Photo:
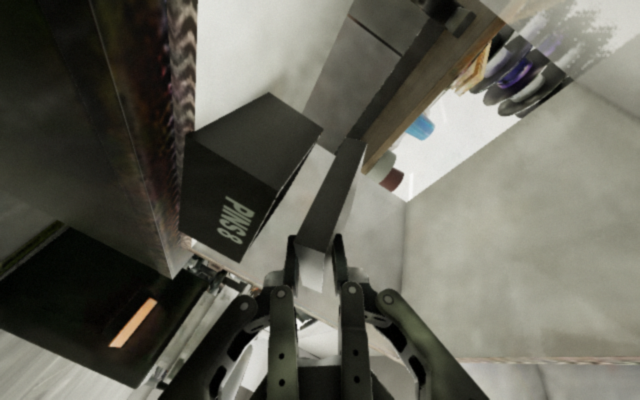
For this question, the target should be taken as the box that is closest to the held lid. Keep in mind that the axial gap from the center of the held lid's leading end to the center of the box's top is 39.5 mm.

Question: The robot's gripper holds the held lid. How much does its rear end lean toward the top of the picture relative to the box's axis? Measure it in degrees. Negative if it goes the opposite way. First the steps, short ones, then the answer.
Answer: Leading end at (322, 216)
10 mm back along its center line: (333, 220)
If it were straight, that would be at (331, 222)
The difference has a component of 2.5 px toward the top of the picture
At about 1.14 px/mm, that's 2.5 / 1.14 = 2.2 mm
Its rear end leans asin(2.2 / 10) = 13° that way, so its leading end points toward the bottom of the picture
Answer: 13
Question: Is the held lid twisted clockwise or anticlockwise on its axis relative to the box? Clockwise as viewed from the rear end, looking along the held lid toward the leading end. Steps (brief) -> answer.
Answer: Across its leading end, its midline runs from (299, 269) to (340, 176)
Matched to the box, that would run from (298, 260) to (338, 187)
So it's rolled about 16° anticlockwise
Answer: Anticlockwise
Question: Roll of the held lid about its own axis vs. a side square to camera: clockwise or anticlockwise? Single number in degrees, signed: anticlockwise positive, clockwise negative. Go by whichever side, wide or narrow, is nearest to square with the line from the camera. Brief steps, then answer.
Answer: Across its leading end, its midline runs from (299, 269) to (340, 176)
Square to the camera, that would run from (304, 270) to (340, 164)
So it's rolled about 29° clockwise
Answer: -29
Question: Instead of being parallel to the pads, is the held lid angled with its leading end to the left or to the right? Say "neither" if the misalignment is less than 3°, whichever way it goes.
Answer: Left
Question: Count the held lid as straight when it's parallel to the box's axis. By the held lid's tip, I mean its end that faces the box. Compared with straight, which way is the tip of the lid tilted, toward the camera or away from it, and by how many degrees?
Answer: Away from the camera, 20°
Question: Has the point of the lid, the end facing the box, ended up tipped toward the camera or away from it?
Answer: Away from it
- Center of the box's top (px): (282, 194)
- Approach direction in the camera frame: [-0.84, -0.53, -0.12]
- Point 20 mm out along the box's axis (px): (302, 206)
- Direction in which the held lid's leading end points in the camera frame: [-0.93, -0.30, 0.20]
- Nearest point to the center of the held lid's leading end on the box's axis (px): (320, 217)
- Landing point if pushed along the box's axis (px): (283, 192)
